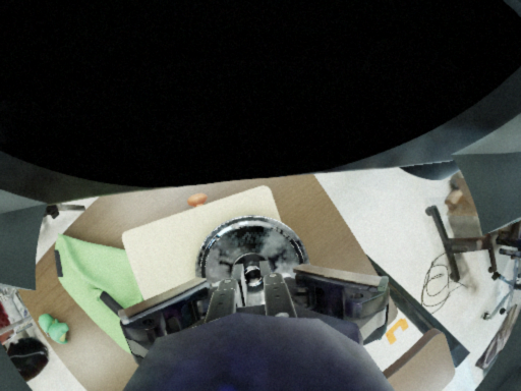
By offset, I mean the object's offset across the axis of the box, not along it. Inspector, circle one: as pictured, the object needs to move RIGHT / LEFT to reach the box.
Left

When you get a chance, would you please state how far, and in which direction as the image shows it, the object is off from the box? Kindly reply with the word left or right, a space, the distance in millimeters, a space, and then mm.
right 28.0 mm

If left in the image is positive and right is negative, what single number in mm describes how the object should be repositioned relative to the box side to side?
+28.0 mm

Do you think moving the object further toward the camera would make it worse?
Yes

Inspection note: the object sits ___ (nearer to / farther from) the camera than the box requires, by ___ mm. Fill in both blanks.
Nearer to, 25.6 mm
